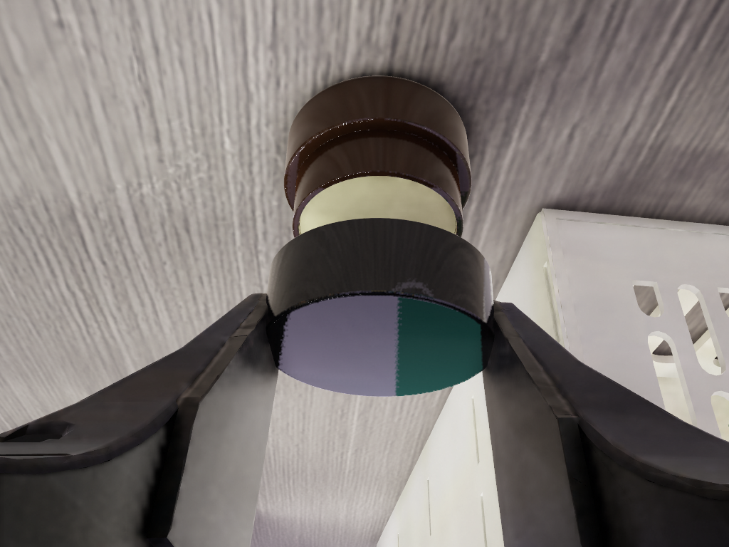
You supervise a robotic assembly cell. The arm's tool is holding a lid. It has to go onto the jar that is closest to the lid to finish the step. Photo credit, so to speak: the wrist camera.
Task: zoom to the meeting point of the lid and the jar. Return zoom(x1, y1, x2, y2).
zoom(130, 10, 550, 430)
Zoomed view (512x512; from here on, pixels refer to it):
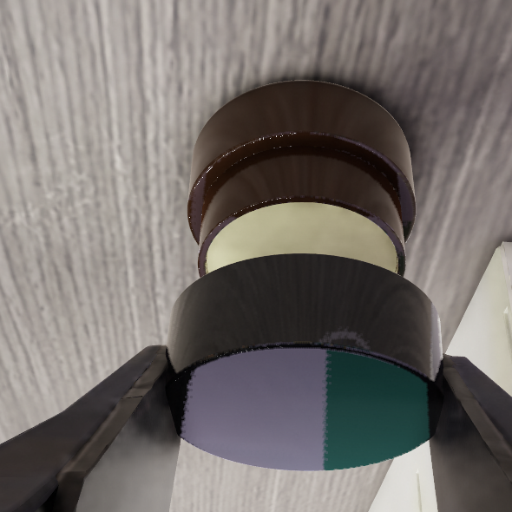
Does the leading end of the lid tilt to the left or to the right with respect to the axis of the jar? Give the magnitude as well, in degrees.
right, 1°
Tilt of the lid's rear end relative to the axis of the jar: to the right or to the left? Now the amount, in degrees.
left, 1°
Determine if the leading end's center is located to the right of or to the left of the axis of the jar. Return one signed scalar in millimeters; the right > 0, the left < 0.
0
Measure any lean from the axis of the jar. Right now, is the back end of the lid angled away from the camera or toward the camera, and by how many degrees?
Away from the camera, 5 degrees
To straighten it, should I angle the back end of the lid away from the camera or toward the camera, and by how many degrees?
Toward the camera, 5 degrees
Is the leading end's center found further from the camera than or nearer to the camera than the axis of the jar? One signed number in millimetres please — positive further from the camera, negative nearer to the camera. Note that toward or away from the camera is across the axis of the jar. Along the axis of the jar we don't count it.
-10
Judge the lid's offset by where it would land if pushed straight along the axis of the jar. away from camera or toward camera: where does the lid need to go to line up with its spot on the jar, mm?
away from camera, 10 mm
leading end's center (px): (304, 332)
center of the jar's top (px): (301, 270)
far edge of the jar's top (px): (302, 332)
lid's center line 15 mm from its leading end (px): (302, 413)
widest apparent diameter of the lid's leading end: 271 px
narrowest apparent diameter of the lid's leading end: 140 px
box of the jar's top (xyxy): [196, 196, 406, 332]
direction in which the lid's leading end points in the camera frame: [0.03, -0.85, 0.53]
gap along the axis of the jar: 22 mm
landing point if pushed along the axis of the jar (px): (303, 234)
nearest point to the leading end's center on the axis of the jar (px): (302, 366)
